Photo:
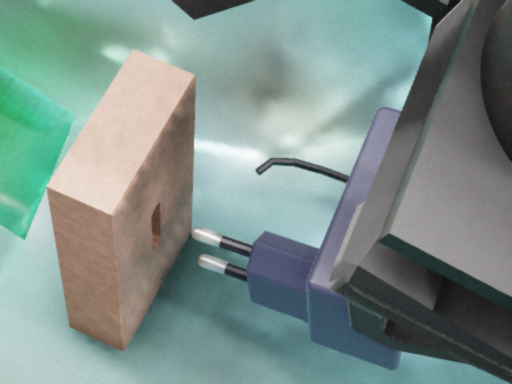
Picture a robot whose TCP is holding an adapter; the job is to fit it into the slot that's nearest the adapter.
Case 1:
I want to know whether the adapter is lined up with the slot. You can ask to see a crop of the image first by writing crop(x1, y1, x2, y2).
crop(40, 74, 350, 384)
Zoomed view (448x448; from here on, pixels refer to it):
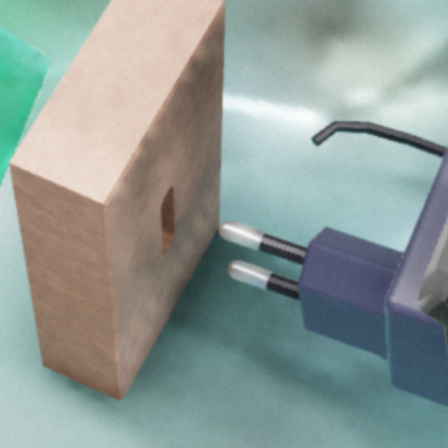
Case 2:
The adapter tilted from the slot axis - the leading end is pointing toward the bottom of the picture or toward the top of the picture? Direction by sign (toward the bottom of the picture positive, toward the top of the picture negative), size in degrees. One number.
4
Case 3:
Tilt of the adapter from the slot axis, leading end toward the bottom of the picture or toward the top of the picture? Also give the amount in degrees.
4 degrees down
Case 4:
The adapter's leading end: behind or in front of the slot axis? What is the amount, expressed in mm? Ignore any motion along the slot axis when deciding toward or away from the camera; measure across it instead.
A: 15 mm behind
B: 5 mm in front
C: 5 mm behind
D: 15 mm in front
C
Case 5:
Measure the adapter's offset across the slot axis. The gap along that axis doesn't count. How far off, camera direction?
5 mm too far from the camera.
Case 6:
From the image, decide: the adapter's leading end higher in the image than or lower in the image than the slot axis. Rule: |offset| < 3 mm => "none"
none
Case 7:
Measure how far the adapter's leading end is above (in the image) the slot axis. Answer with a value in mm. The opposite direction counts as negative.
0
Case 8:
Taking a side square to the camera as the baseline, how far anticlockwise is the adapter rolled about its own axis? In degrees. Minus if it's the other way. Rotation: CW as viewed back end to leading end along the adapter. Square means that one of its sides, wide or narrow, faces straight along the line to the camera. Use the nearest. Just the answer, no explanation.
-21
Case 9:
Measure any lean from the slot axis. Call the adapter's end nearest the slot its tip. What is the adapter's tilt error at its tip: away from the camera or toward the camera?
The tip is off by 3° away from the camera.
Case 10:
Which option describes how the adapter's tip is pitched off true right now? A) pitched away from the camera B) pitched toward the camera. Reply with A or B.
A
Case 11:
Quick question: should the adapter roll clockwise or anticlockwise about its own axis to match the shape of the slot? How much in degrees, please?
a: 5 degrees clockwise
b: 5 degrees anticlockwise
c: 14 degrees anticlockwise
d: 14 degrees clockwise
a
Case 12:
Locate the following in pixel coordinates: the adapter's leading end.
(224, 247)
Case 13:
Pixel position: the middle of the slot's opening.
(167, 221)
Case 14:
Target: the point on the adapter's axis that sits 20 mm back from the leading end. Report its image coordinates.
(317, 279)
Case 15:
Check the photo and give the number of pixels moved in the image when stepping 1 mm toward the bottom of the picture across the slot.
5.1
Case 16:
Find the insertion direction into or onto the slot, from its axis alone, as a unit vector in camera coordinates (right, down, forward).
[-0.91, -0.39, 0.16]
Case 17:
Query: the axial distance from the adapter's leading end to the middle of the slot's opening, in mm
12
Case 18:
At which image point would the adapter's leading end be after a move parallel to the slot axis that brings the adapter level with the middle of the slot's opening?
(172, 224)
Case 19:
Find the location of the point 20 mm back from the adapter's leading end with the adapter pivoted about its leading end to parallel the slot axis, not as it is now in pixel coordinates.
(315, 287)
